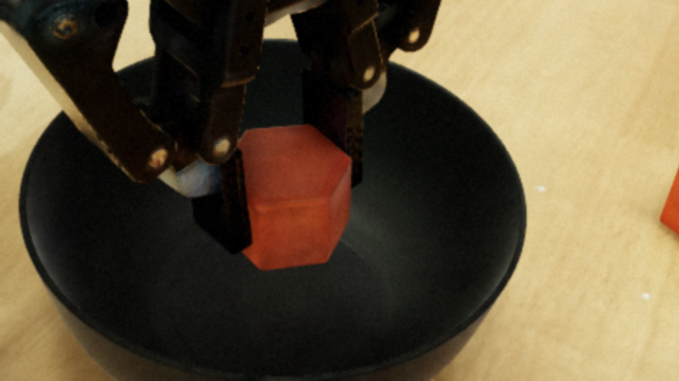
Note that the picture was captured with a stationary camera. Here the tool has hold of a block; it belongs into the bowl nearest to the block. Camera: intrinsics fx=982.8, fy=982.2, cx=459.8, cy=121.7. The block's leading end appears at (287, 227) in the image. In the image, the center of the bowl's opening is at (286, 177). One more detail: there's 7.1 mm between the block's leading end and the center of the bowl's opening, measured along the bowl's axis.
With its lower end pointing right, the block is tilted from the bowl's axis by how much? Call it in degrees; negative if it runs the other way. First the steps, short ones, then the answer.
Lower end at (287, 227)
20 mm back along its center line: (286, 182)
If it were straight, that would be at (290, 181)
The difference has a component of 3.9 px left
At about 3.32 px/mm, that's 3.9 / 3.32 = 1.2 mm
Its top leans asin(1.2 / 20) = 3° that way, so its lower end points right
Final answer: 3
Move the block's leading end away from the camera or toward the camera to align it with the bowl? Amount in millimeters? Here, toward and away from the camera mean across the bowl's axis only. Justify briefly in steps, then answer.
Lower end at (287, 227), bowl at (286, 177)
Gap along the axis ≈ 7.1 mm
Pushed straight in, it lands at (285, 243)
Its miss has a component of 66.0 px toward the camera
Scale that way ≈ 2.08 px/mm
Offset = 66.0 / 2.08 = 31.7 mm
Final answer: Away, 31.7 mm
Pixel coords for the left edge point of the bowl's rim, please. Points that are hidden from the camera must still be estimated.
(33, 160)
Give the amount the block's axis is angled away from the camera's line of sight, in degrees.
43°
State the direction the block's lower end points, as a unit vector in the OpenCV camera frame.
[-0.11, 0.76, 0.65]
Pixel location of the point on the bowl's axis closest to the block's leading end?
(287, 161)
